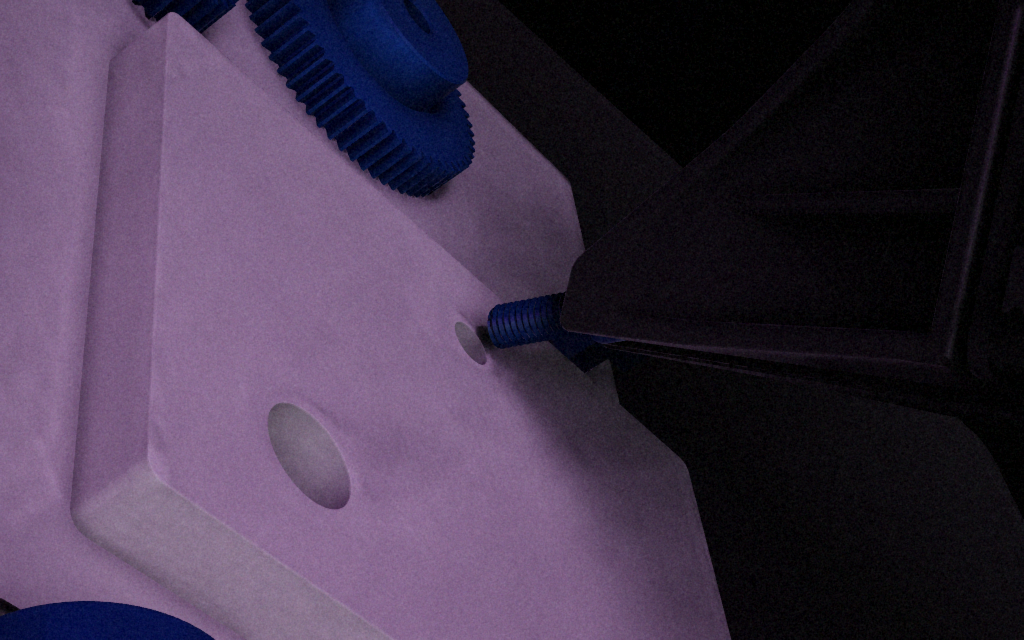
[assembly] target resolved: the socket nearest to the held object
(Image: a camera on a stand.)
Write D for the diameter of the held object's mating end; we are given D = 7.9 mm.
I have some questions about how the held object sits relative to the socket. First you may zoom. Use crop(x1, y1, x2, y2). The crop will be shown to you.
crop(410, 240, 560, 390)
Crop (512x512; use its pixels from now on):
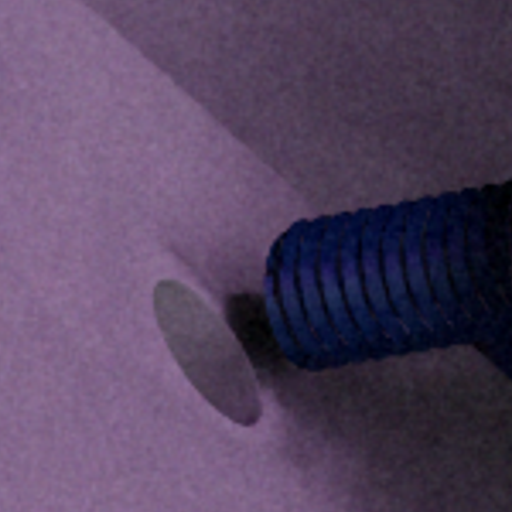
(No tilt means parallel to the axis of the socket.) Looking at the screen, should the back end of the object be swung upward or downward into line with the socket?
upward
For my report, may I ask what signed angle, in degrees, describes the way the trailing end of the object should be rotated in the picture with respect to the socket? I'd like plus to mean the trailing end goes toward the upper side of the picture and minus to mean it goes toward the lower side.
+20°
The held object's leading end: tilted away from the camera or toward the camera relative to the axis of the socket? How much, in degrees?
12 deg away
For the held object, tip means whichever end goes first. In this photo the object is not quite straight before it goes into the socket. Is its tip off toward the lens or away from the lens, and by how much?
Away from the lens, 12°
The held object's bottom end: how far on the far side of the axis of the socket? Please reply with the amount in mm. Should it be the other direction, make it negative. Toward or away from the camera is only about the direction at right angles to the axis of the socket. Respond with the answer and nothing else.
4.7
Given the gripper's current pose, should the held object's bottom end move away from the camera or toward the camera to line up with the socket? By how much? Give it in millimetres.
4.7 mm toward
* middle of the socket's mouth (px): (209,350)
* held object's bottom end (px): (302,296)
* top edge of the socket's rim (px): (162,280)
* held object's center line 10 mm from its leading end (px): (467,266)
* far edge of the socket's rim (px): (235,333)
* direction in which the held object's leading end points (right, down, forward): [-0.85, 0.16, 0.50]
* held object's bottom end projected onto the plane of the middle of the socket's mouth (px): (241,338)
